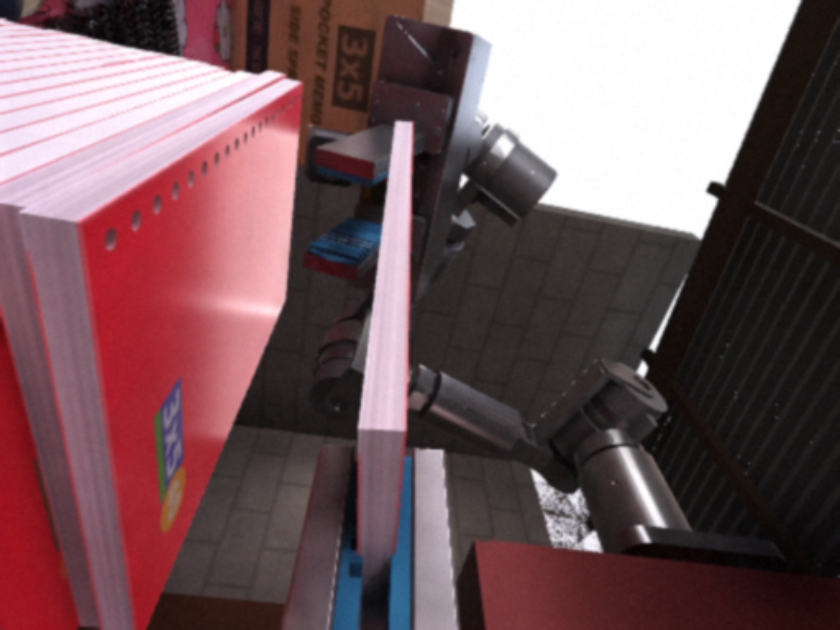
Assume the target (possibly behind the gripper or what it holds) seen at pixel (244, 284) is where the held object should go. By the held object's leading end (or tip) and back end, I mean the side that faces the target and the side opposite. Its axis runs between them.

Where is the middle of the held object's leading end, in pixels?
(379, 343)

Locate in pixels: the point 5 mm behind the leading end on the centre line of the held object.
(398, 345)

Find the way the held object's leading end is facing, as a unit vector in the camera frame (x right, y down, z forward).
[-1.00, -0.06, -0.05]

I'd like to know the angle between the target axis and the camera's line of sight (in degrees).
78°

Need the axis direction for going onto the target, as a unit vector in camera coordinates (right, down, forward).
[-0.98, -0.16, -0.12]

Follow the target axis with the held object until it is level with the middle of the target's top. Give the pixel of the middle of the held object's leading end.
(242, 322)

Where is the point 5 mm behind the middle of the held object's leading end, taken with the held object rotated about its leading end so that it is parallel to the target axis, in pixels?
(398, 346)

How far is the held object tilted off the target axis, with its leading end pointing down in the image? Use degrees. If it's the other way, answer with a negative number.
+6

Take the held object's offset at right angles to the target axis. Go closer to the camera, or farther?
Closer.

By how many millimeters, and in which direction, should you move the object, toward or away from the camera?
5.3 mm toward the camera

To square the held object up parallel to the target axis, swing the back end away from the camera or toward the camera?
Away

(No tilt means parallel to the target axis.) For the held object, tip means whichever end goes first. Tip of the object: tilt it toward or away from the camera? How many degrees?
Toward, 4°

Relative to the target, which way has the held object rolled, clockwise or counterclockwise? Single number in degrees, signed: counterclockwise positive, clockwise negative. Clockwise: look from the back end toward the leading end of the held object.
+6

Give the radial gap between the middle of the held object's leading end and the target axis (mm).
10.9 mm

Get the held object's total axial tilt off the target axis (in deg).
7°
